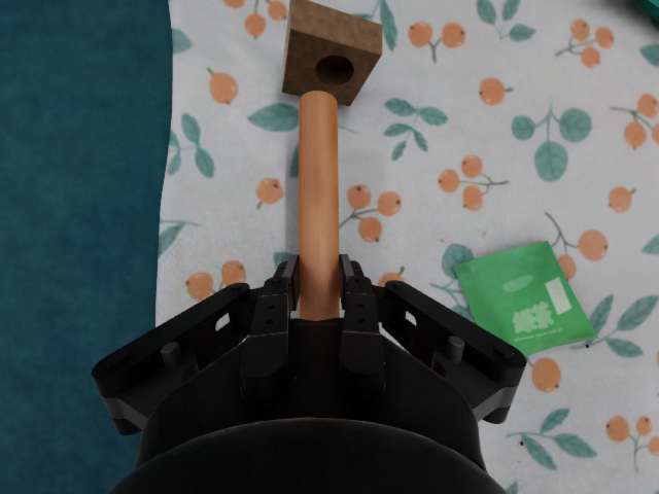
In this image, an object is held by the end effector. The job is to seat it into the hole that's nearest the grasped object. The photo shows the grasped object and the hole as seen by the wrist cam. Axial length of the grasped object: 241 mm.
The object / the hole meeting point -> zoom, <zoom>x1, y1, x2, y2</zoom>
<zoom>210, 0, 490, 280</zoom>
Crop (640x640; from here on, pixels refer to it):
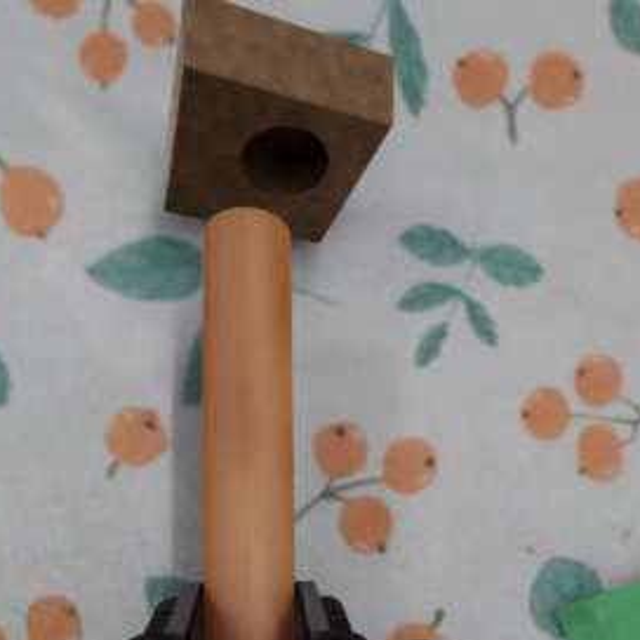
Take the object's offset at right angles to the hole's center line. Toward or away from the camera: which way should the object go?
Away from the camera
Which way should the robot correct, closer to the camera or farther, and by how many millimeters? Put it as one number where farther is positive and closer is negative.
+2.9 mm
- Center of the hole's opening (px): [284, 163]
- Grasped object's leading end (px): [247, 234]
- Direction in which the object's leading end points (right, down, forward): [-0.01, -1.00, 0.01]
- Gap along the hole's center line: 24.4 mm
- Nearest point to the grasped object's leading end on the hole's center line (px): [284, 241]
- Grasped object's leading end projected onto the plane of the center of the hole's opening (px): [247, 155]
